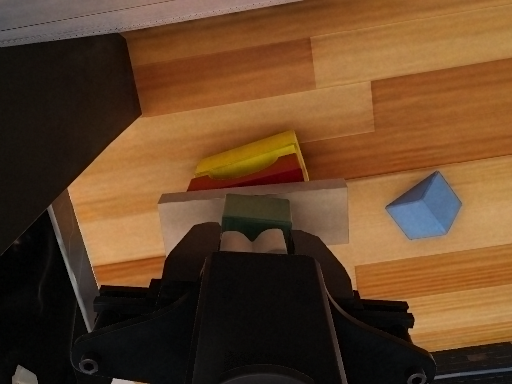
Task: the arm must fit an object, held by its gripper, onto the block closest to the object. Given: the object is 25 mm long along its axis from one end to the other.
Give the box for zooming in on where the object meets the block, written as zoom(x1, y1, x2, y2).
zoom(180, 170, 330, 320)
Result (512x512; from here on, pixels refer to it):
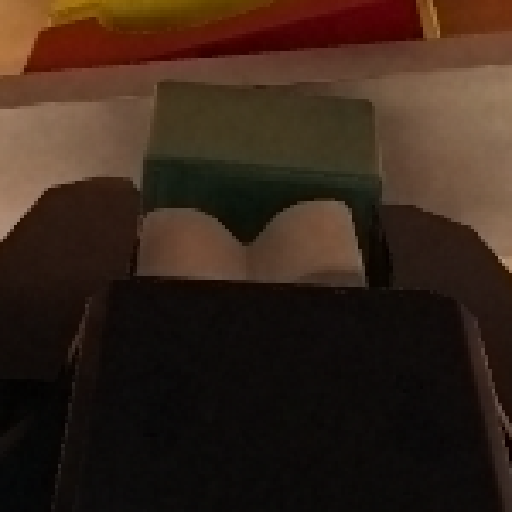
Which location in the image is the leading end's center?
[249, 301]
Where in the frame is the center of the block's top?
[250, 277]
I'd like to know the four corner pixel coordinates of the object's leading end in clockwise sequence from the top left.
[141, 203], [351, 197], [354, 396], [150, 402]
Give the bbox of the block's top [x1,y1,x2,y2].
[123, 156, 383, 392]
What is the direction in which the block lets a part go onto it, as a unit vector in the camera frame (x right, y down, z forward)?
[0.00, -0.34, 0.94]
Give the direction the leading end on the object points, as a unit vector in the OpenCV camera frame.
[-0.02, -0.21, 0.98]
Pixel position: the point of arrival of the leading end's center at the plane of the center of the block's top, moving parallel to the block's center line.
[249, 274]
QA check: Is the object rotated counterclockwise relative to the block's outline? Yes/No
Yes
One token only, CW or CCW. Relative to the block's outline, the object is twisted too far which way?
CCW
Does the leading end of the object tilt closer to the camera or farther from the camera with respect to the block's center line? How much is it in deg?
farther, 8 degrees
